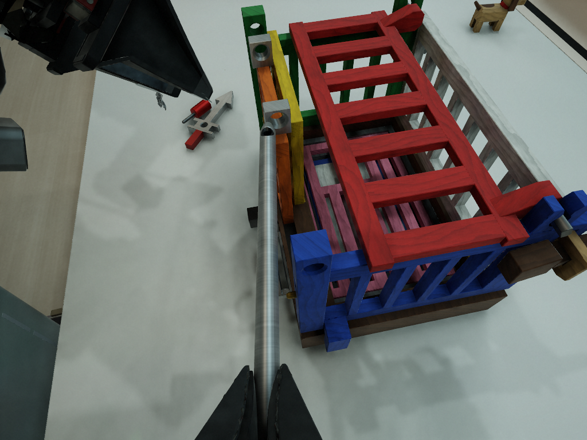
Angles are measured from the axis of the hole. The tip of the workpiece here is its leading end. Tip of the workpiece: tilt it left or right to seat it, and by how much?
Left by 8°
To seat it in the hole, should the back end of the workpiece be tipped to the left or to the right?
right
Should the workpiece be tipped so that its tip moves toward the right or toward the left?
Its tip should move toward the left.
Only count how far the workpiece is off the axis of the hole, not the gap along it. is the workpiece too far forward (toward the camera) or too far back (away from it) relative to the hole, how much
too far forward, 5.1 mm
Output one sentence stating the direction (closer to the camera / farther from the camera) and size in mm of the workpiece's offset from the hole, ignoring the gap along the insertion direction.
The workpiece is 5.1 mm closer to the camera.
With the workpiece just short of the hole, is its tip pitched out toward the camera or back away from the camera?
Back away from the camera
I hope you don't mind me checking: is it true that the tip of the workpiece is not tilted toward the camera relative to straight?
Yes
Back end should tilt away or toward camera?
away
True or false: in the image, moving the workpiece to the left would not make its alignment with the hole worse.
False
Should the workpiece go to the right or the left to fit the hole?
It should go to the right.
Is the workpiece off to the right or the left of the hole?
It's off to the left.
